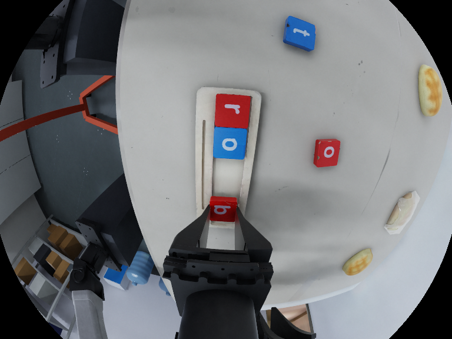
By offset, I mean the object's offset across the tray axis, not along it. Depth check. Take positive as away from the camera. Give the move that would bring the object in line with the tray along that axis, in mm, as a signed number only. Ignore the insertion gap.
-16.9
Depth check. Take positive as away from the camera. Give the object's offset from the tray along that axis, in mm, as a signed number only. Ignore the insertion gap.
+16.9
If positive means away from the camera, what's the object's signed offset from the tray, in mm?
+16.9 mm
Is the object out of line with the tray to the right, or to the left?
left
